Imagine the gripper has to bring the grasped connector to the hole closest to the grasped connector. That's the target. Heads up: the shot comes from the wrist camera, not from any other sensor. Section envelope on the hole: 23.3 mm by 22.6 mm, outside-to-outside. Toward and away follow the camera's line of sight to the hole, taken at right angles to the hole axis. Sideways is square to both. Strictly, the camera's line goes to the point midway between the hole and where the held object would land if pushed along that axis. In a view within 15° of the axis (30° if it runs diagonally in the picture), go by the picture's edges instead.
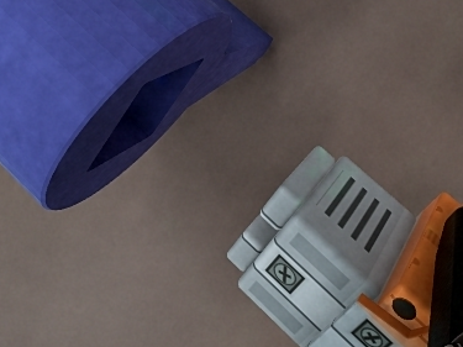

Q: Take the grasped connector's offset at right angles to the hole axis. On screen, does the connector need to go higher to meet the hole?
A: No
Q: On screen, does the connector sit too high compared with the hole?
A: Yes
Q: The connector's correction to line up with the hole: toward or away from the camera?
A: Away
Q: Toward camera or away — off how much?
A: 3.0 mm toward the camera.
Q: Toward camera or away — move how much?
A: 3.0 mm away from the camera.
